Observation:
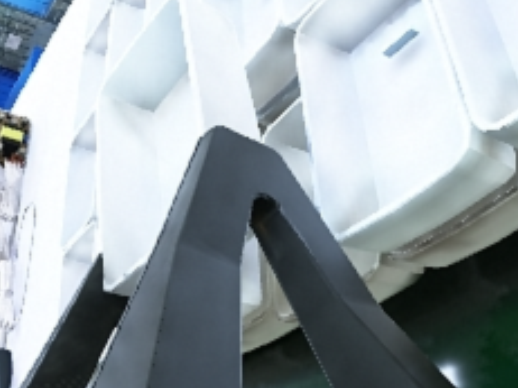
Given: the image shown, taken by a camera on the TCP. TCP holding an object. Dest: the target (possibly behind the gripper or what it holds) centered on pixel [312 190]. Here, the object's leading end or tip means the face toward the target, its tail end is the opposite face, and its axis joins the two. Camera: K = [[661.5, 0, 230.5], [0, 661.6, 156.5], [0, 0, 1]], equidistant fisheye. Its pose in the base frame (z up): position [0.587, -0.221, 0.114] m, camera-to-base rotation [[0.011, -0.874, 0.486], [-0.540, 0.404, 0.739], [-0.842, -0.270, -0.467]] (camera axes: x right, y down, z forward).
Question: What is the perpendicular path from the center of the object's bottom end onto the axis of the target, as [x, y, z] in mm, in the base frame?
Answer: [2.2, 4.1, 0.0]
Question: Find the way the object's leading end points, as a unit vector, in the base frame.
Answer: [0.01, 0.08, -1.00]
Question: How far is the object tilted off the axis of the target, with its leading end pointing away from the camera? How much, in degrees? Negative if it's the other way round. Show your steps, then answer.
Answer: Leading end at (210, 156)
10 mm back along its center line: (171, 142)
If it were straight, that would be at (169, 143)
The difference has a component of 1.4 px towards the camera
At about 1.82 px/mm, that's 1.4 / 1.82 = 0.8 mm
Its tail end leans asin(0.8 / 10) = 5° that way, so its leading end points away from the camera
Final answer: 5
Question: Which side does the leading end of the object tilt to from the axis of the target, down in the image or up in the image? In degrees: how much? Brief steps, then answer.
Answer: Leading end at (210, 156)
10 mm back along its center line: (171, 142)
If it were straight, that would be at (169, 143)
The difference has a component of 1.5 px up in the image
At about 4.76 px/mm, that's 1.5 / 4.76 = 0.3 mm
Its tail end leans asin(0.3 / 10) = 2° that way, so its leading end points down in the image
Final answer: Down, 2°
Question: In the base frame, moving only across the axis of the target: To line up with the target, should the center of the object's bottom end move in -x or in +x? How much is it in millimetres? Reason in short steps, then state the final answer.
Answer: Move down in the image ≈ 0.3 mm, along [-0.84, 0.54, 0.00]
Move away from the camera ≈ 4.6 mm, along [0.54, 0.84, 0.00]
x: 0.3 × -0.84 + 4.6 × 0.54 = 2.2 mm
Final answer: +x, 2.2 mm
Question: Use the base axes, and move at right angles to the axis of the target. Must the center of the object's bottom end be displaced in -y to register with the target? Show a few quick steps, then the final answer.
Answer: Move down in the image ≈ 0.3 mm, along [-0.84, 0.54, 0.00]
Move away from the camera ≈ 4.6 mm, along [0.54, 0.84, 0.00]
y: 0.3 × 0.54 + 4.6 × 0.84 = 4.0 mm
Final answer: No
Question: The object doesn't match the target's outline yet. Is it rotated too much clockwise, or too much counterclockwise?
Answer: It's rotated too much counterclockwise.
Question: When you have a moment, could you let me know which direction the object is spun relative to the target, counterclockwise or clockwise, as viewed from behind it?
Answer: Counterclockwise
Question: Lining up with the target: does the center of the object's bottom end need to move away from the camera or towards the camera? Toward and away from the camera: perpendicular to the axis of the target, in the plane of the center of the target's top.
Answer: Away
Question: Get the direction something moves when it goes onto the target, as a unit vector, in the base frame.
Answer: [0.00, 0.00, -1.00]
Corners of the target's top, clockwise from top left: (258, 132), (346, 53), (386, 271), (273, 330)
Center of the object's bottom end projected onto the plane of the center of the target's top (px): (322, 192)
